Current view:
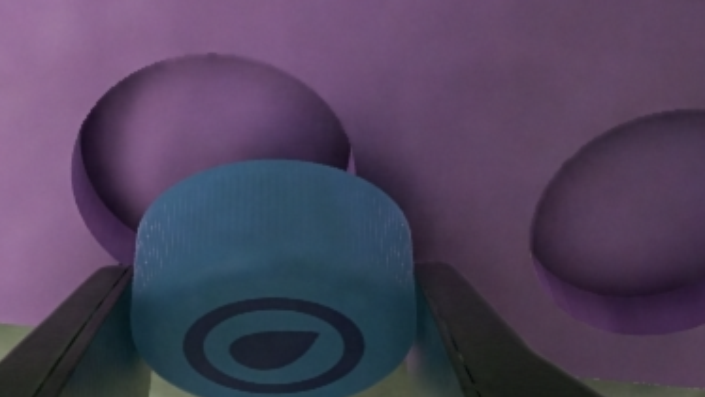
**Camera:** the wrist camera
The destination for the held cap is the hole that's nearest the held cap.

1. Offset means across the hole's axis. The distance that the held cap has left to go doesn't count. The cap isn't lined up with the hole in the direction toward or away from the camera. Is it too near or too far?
Too far
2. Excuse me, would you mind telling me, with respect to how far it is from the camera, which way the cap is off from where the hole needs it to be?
Too far from the camera
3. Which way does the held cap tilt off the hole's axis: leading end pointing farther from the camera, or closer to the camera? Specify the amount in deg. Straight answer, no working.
18° closer
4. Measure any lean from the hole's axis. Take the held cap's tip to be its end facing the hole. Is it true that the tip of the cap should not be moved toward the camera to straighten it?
Yes
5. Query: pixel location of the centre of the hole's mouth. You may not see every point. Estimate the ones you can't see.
(213, 181)
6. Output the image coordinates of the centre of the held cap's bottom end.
(274, 248)
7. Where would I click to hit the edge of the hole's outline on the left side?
(71, 177)
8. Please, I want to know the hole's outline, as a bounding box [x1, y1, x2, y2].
[70, 54, 354, 293]
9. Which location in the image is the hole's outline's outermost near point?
(214, 53)
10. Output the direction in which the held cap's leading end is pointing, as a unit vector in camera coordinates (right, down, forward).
[-0.01, -0.76, 0.64]
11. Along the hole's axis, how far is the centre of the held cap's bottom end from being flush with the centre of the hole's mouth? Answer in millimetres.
7.2 mm
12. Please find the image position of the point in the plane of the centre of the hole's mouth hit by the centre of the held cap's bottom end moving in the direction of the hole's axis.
(273, 215)
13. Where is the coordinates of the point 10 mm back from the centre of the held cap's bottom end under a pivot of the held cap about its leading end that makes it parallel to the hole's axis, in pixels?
(274, 298)
